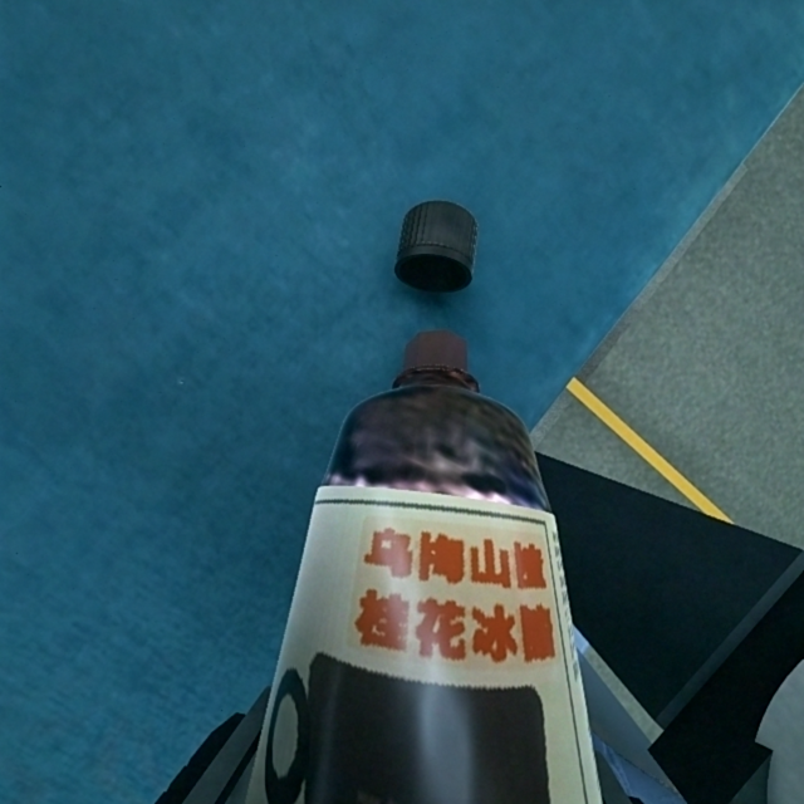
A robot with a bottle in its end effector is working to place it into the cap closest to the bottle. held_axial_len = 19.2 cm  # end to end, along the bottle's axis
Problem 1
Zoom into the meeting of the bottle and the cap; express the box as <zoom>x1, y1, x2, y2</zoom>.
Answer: <zoom>300, 180, 750, 630</zoom>
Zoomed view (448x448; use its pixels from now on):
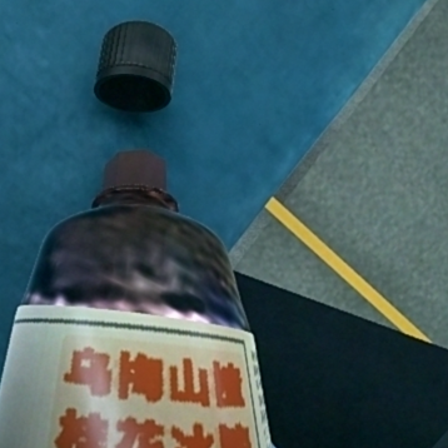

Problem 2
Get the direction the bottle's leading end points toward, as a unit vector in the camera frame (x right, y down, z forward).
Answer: [0.09, -0.88, 0.46]

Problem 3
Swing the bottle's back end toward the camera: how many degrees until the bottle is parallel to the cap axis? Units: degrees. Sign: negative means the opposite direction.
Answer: -27

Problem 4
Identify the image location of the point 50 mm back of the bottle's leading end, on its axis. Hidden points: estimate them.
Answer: [130, 298]

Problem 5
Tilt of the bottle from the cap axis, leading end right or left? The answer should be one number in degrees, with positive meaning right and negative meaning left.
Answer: -4

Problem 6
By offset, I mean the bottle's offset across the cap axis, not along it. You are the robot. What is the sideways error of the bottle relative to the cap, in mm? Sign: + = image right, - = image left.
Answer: +6.1 mm

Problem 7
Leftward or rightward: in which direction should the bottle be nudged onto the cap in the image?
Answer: Leftward

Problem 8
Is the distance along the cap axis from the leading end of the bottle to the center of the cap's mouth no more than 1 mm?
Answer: no

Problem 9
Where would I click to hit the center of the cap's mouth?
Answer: [131, 96]

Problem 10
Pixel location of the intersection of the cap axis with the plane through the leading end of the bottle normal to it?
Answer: [120, 168]

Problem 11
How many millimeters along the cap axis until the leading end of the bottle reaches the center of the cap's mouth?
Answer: 29.1 mm

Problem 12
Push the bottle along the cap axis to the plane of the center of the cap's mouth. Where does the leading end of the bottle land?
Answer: [146, 99]
